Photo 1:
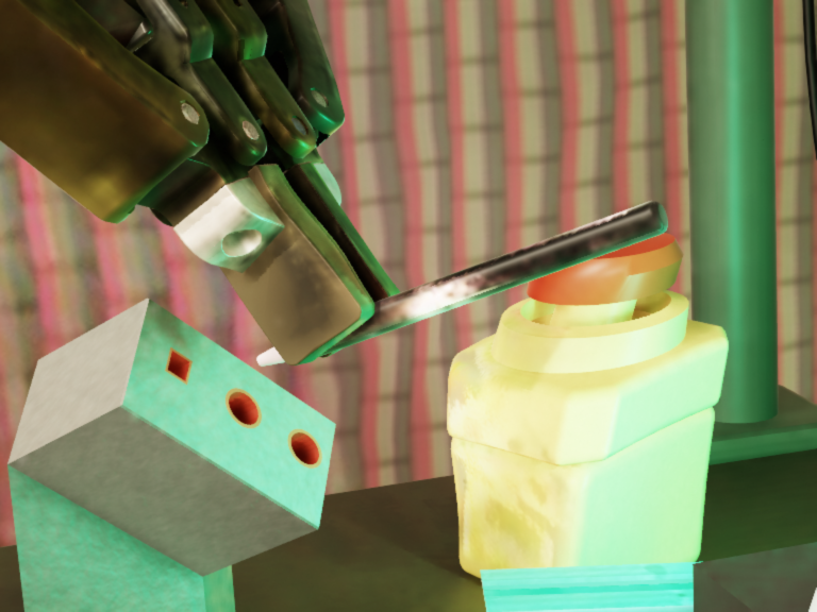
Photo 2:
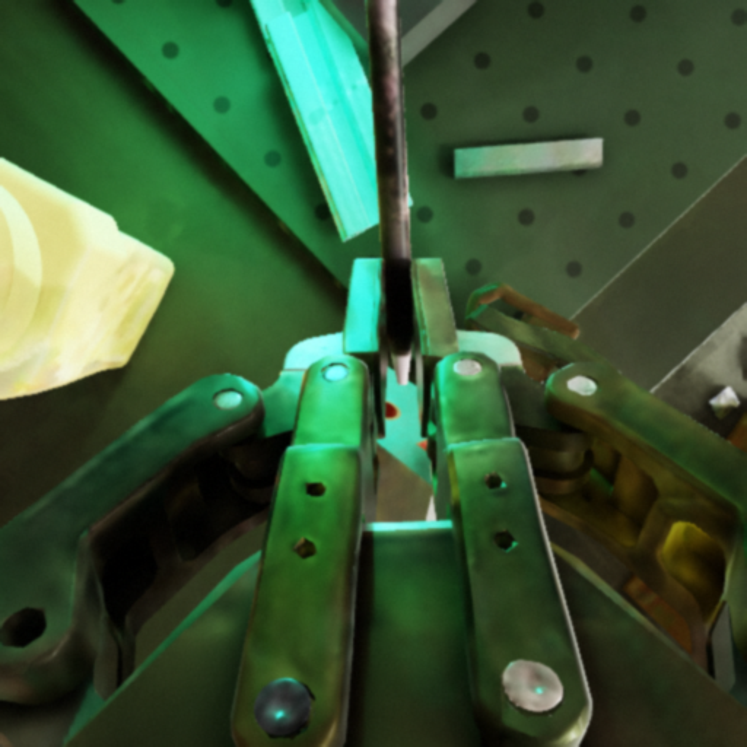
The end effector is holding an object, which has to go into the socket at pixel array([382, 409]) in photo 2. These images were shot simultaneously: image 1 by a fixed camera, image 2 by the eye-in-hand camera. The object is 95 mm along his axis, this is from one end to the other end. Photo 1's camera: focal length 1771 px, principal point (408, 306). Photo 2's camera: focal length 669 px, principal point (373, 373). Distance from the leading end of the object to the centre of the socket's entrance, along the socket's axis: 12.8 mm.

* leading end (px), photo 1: (259, 361)
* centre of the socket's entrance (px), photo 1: (243, 408)
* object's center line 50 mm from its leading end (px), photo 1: (462, 289)
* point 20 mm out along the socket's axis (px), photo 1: (306, 377)
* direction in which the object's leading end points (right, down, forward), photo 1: [-0.86, 0.31, 0.41]
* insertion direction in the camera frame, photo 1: [-0.73, 0.36, 0.59]
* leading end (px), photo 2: (402, 384)
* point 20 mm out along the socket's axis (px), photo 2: (394, 343)
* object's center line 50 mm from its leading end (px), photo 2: (391, 175)
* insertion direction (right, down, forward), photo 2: [-0.14, 0.86, 0.49]
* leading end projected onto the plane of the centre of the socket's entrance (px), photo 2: (394, 426)
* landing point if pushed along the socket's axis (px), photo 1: (220, 381)

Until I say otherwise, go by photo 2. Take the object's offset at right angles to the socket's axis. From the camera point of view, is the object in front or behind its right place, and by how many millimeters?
In front, 7.3 mm

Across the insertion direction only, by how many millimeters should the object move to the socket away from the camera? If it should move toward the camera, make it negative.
+7.3 mm

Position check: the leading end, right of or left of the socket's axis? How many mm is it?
right, 3.8 mm

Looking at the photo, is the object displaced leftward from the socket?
No

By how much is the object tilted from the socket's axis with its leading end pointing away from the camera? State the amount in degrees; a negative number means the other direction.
-5

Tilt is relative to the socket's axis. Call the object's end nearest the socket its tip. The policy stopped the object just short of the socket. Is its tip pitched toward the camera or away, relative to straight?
Its tip is pitched toward the camera.

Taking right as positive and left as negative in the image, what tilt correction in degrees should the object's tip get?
-12°

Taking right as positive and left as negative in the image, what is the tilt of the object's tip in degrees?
12°
